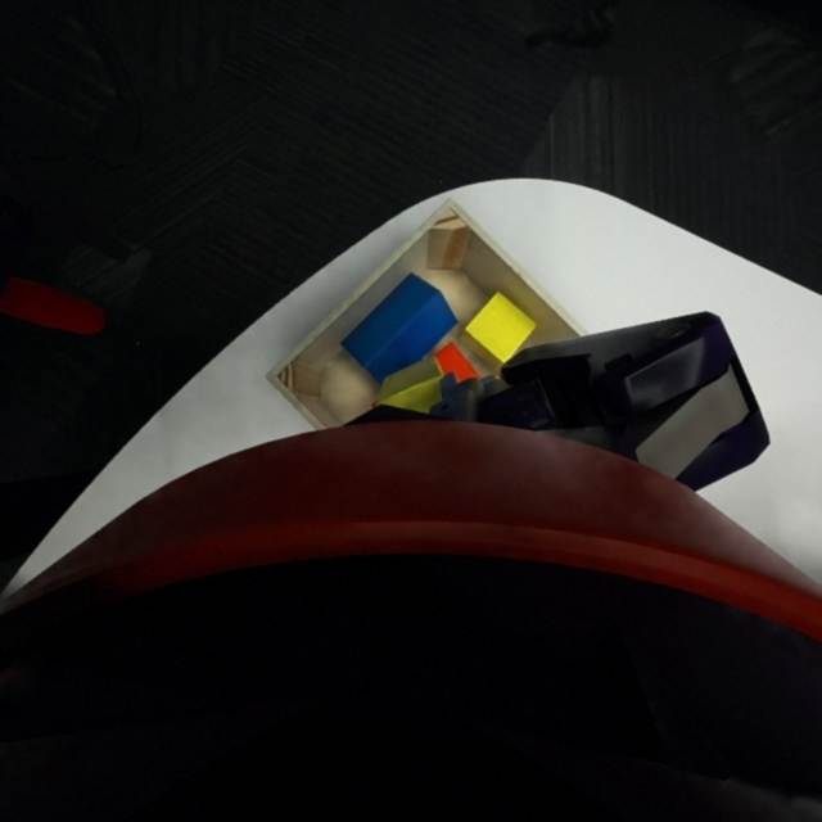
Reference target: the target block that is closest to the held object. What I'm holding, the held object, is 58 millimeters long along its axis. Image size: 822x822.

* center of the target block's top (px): (426, 393)
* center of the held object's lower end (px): (421, 390)
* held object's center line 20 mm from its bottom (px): (421, 399)
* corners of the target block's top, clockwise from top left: (370, 405), (451, 340), (483, 380), (402, 445)
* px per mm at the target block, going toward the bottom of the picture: 1.8
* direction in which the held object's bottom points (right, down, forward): [0.01, -0.24, 0.97]
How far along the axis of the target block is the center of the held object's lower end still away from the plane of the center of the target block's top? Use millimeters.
Hard to tell when looking along the axis: probably 3 to 29 mm. A side view would help.
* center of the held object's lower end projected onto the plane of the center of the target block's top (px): (420, 393)
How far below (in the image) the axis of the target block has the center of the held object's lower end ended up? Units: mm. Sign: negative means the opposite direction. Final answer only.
0.1
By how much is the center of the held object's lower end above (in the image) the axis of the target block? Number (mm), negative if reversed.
-0.1
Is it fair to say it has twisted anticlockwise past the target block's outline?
No
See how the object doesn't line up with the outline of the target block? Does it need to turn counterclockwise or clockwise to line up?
counterclockwise
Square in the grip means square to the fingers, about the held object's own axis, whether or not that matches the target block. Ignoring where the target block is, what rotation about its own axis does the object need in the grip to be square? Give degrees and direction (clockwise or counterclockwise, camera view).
5.0° counterclockwise
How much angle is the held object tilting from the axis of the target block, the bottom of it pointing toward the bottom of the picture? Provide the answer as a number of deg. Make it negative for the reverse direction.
-16.0
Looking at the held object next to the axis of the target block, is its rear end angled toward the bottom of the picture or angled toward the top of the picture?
down
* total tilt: 16.0 degrees
